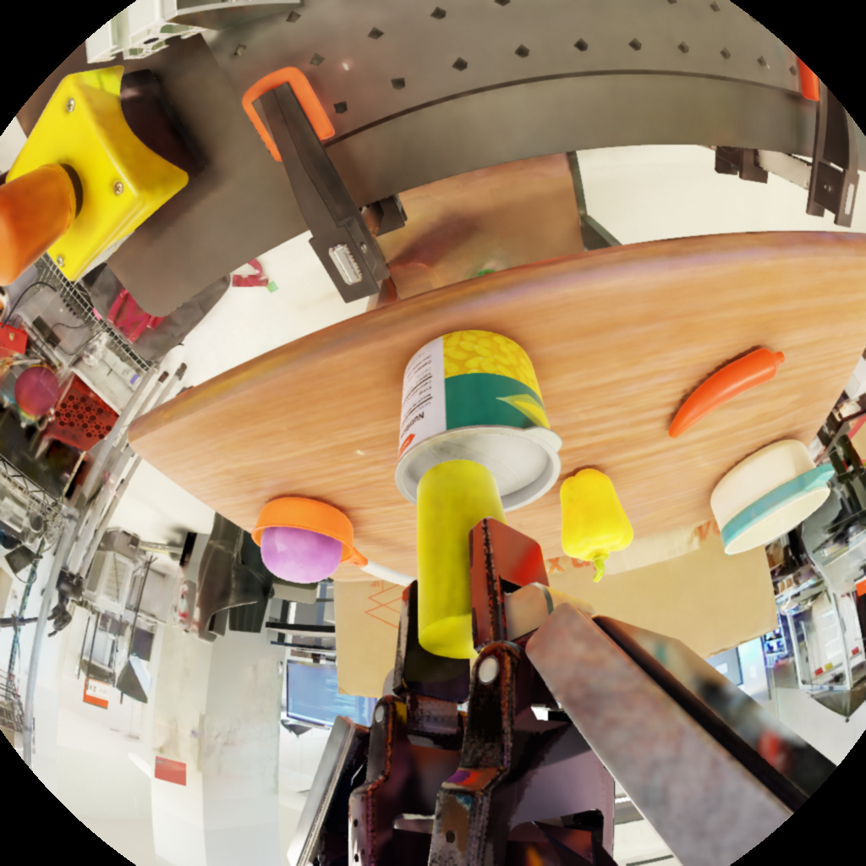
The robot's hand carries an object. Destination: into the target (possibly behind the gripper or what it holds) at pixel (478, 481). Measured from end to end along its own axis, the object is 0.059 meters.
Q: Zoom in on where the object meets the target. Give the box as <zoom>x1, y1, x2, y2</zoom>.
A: <zoom>260, 390, 650, 780</zoom>
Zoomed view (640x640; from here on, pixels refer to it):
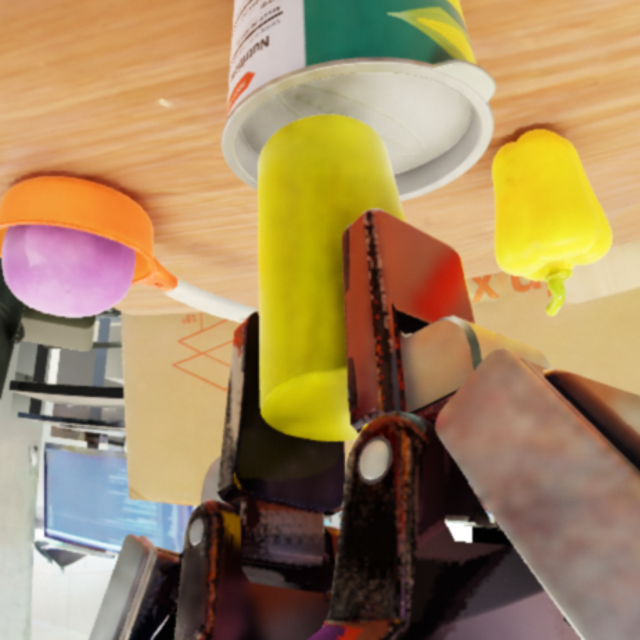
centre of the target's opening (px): (359, 149)
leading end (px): (323, 165)
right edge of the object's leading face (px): (388, 157)
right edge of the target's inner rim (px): (478, 139)
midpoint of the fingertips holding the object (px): (340, 289)
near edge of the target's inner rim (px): (357, 73)
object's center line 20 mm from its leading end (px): (331, 231)
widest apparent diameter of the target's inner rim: 245 px
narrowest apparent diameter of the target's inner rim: 129 px
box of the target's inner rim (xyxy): [236, 73, 480, 203]
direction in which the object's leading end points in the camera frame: [-0.03, -0.54, 0.84]
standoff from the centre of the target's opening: 6.8 mm
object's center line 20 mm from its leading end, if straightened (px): (327, 247)
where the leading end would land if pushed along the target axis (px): (322, 140)
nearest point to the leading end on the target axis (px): (361, 174)
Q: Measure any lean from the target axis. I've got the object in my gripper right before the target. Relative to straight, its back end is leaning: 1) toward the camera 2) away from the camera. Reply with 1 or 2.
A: 1
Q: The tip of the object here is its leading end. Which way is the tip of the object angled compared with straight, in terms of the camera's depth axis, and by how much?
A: Away from the camera, 18°
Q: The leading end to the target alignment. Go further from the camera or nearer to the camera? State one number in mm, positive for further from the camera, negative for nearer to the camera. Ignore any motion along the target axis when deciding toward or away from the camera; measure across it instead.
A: 5.6
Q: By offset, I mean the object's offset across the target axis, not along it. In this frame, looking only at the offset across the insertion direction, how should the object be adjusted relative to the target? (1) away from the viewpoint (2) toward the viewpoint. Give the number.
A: 1
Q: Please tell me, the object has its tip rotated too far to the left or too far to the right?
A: Too far to the left.
